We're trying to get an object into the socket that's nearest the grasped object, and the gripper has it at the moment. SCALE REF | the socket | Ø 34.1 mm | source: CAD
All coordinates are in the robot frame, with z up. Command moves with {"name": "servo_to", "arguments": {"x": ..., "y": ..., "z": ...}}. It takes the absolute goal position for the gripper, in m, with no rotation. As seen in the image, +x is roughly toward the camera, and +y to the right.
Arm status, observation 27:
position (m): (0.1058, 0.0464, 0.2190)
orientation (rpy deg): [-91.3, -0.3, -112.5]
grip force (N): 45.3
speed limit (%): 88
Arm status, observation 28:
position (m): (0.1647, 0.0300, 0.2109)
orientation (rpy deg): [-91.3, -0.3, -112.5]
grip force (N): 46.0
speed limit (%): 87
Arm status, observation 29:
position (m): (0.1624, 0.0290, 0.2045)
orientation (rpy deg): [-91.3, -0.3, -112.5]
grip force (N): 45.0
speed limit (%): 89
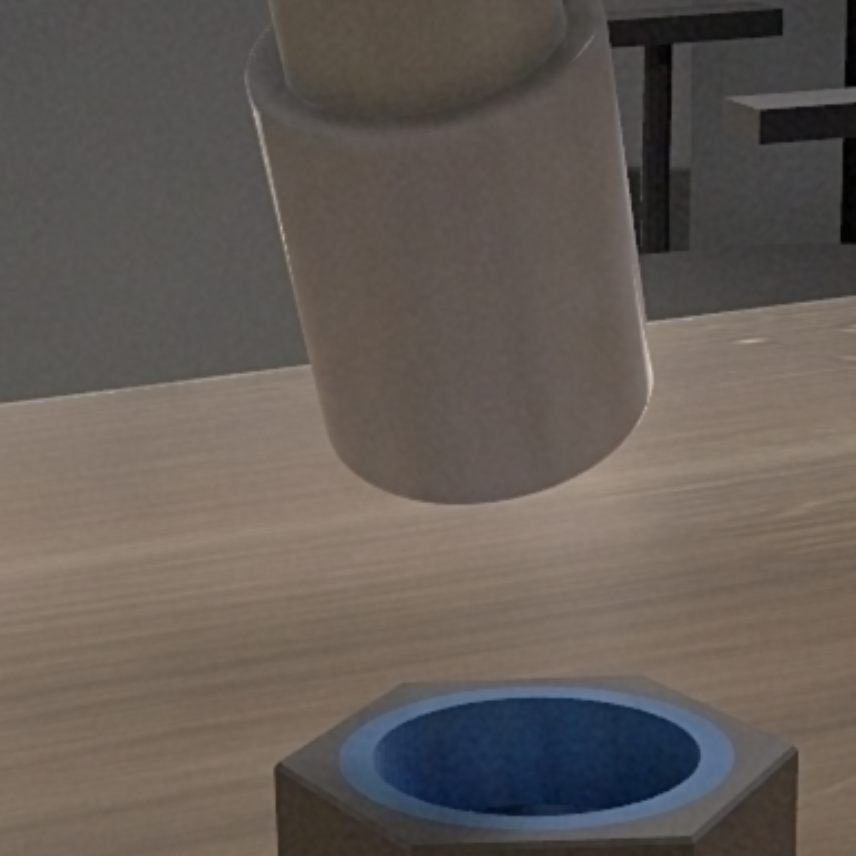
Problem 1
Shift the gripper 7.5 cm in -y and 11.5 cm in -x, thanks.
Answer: {"name": "servo_to", "arguments": {"x": 0.0474, "y": -0.0460, "z": 0.2045}}

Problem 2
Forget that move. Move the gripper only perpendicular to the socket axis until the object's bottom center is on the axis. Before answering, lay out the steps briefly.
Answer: Now at (0.1624, 0.0290, 0.2045)
Move by (0.0038, 0.0040, 0.0000)
x: 0.1624 + 0.0038 = 0.1662
y: 0.0290 + 0.0040 = 0.0330
z: 0.2045 + 0.0000 = 0.2045
Answer: {"name": "servo_to", "arguments": {"x": 0.1662, "y": 0.0330, "z": 0.2045}}

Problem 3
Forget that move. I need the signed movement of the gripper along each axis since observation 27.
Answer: (0.0566, -0.0174, -0.0145)
